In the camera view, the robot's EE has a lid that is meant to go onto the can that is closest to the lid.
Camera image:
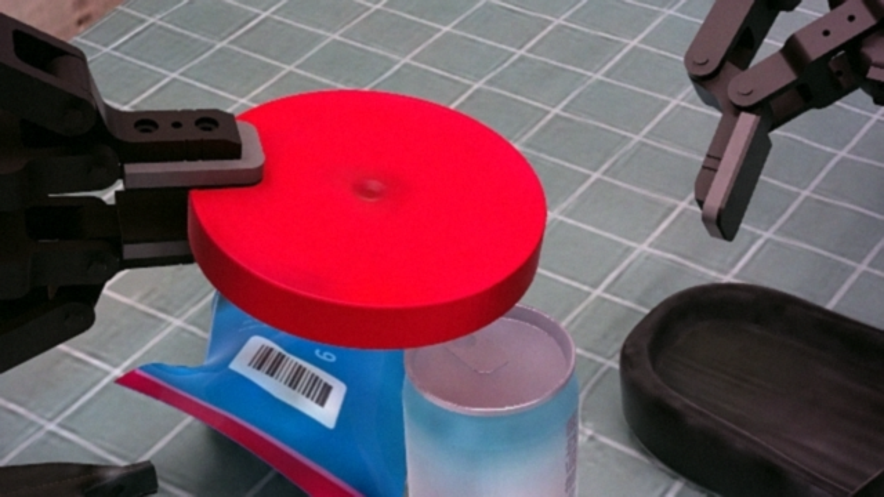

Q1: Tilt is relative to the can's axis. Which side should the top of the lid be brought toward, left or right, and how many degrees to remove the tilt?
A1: Left, 8.3°
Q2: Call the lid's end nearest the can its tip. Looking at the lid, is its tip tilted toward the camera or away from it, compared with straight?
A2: away
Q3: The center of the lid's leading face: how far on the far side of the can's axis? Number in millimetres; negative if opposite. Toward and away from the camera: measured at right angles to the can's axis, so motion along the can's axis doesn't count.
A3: 5.4
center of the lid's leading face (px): (365, 232)
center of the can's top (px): (489, 353)
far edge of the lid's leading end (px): (365, 131)
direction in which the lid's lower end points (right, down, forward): [-0.11, 0.78, 0.62]
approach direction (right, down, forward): [0.03, 0.80, 0.59]
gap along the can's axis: 40.9 mm
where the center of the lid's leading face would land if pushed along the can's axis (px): (373, 346)
